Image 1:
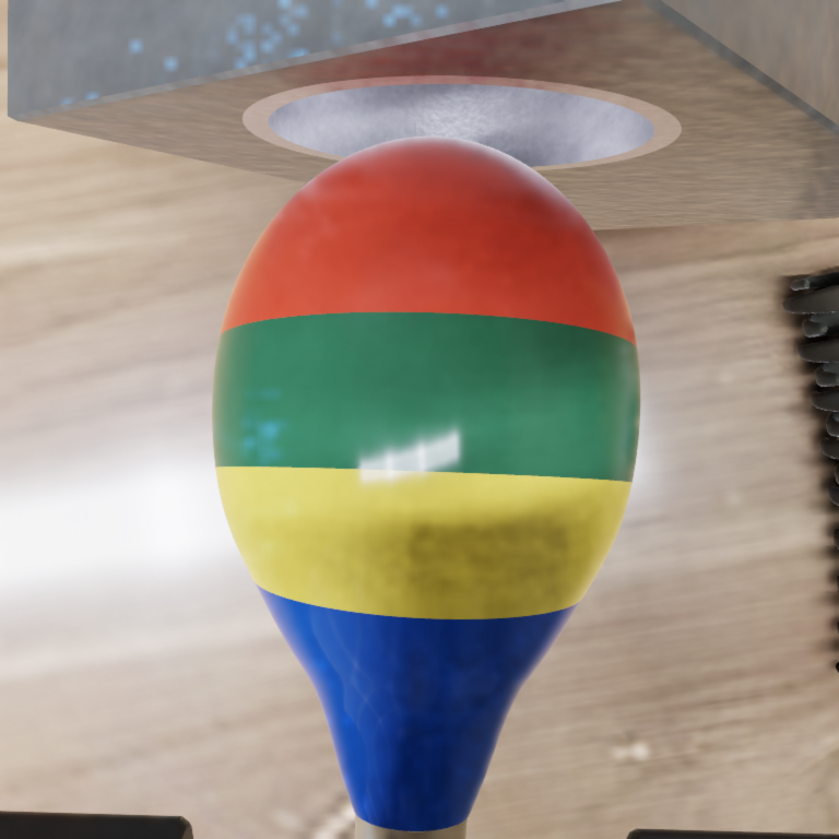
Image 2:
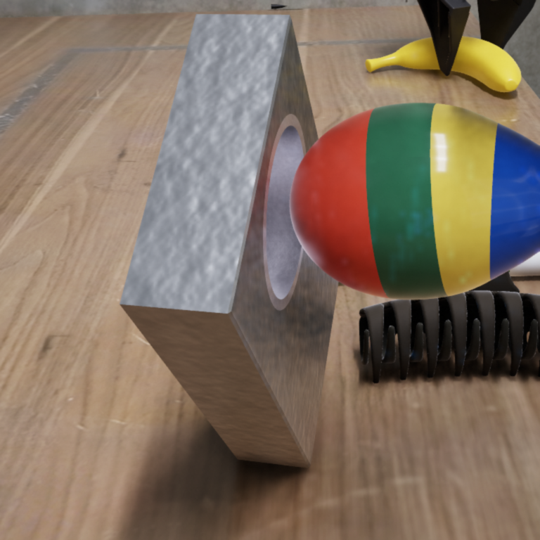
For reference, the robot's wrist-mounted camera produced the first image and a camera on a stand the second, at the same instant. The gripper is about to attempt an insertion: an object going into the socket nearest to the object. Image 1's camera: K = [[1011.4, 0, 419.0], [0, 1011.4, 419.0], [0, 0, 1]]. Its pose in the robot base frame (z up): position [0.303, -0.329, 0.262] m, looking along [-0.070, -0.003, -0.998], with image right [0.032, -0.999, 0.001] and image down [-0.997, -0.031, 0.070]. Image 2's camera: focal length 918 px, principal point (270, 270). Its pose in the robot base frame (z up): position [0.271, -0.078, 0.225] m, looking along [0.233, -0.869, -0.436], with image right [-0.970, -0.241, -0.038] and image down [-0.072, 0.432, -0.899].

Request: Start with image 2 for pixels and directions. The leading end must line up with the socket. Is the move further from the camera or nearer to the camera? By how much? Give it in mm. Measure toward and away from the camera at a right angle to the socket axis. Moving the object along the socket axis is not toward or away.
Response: Further, 5 mm
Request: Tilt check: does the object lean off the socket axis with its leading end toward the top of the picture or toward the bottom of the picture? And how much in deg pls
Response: Down, 4.4°
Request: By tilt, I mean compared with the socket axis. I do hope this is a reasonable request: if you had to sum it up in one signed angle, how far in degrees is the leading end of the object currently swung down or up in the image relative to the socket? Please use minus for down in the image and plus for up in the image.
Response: -4.4°
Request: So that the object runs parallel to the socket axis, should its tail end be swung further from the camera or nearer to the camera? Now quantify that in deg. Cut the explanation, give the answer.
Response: Further, 2.3°
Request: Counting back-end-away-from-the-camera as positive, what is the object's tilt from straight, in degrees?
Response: -2.3 degrees
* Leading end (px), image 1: (435, 143)
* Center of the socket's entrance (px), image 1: (460, 133)
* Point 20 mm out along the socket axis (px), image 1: (455, 276)
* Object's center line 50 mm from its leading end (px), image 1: (421, 508)
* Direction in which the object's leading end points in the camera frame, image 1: [0.04, -1.00, 0.02]
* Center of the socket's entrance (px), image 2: (287, 212)
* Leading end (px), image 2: (291, 205)
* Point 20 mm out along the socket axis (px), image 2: (351, 216)
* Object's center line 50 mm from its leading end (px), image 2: (459, 201)
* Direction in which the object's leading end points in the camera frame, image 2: [-0.96, 0.00, 0.28]
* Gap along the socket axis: 2 mm
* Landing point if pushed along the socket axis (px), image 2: (284, 204)
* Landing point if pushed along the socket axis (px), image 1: (436, 126)
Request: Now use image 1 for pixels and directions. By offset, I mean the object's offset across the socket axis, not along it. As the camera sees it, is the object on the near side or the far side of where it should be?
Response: the near side
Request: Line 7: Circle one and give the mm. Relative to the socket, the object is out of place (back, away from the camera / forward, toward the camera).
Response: Forward, toward the camera, 4 mm
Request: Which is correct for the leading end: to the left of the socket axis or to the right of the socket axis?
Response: Left
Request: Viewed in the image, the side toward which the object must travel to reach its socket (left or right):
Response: Right
